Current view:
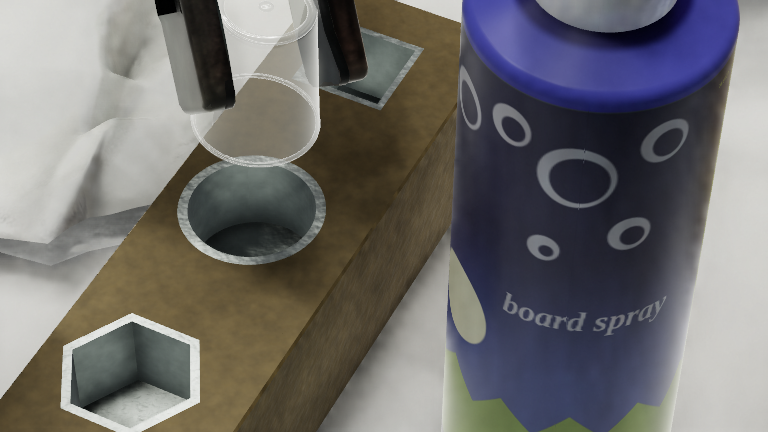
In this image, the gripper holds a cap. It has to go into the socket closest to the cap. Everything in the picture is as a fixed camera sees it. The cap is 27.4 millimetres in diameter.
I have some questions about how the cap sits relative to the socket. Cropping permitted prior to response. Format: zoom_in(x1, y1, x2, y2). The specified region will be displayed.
zoom_in(50, 0, 450, 400)
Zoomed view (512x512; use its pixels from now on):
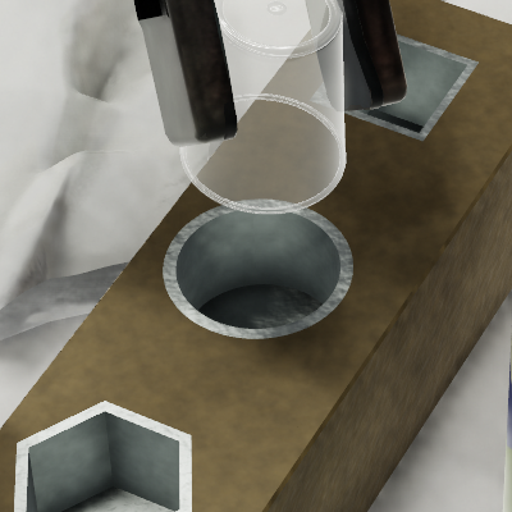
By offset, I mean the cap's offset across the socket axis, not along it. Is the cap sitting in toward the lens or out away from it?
in
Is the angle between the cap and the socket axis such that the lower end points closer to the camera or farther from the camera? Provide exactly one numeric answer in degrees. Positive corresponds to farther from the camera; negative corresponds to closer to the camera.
0
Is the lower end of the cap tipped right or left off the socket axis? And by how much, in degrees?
Left, 6°
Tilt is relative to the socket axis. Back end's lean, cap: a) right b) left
a
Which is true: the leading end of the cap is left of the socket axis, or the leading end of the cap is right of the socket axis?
Right
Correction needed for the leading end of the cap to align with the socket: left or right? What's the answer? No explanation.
Left
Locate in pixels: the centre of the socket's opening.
(258, 267)
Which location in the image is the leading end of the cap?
(263, 154)
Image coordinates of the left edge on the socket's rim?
(175, 271)
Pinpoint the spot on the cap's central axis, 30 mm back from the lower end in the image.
(275, 21)
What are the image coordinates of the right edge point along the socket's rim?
(340, 263)
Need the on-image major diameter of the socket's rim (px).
165 px
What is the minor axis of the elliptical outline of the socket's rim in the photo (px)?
120 px
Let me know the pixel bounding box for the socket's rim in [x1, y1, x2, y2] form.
[175, 208, 340, 328]
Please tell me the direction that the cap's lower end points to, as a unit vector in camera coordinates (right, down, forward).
[-0.11, 0.67, 0.73]
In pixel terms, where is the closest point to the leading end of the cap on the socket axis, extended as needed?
(252, 145)
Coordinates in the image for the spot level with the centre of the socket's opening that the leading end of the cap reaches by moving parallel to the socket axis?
(268, 277)
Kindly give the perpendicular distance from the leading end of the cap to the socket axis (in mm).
3 mm
